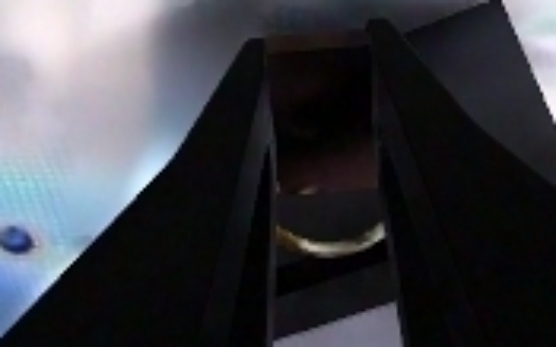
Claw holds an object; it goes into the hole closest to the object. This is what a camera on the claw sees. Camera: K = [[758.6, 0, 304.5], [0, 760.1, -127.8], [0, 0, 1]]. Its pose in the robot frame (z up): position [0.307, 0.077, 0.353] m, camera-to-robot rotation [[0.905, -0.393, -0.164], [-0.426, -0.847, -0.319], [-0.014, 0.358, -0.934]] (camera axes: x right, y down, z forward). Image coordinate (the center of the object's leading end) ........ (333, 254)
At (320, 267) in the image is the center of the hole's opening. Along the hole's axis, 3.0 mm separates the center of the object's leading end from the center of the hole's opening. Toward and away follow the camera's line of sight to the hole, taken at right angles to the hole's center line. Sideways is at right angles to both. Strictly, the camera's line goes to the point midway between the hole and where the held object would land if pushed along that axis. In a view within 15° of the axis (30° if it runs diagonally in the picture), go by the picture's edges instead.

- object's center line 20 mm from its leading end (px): (327, 172)
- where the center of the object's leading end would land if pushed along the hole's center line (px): (341, 266)
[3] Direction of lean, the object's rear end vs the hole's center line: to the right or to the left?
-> right
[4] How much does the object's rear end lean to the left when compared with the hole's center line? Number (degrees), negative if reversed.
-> -16
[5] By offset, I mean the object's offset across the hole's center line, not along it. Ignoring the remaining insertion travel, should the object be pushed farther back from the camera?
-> Yes.
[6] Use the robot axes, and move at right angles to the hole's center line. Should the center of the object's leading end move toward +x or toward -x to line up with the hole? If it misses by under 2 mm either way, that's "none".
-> -x
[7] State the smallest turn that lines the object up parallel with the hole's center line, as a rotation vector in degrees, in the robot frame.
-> [-7, 0, 21]
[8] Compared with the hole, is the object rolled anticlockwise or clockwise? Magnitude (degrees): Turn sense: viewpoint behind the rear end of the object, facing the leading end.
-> 1° anticlockwise
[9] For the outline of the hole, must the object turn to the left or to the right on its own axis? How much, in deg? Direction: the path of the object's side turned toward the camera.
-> 1° left
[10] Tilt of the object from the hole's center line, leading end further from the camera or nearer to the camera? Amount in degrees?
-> 16° further
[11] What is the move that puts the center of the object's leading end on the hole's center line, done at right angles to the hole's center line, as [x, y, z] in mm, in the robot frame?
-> [-4.0, 0.0, -1.2]
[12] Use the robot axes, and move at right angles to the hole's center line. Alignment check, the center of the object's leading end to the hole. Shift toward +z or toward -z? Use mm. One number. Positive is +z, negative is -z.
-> -1.2
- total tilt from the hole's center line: 22°
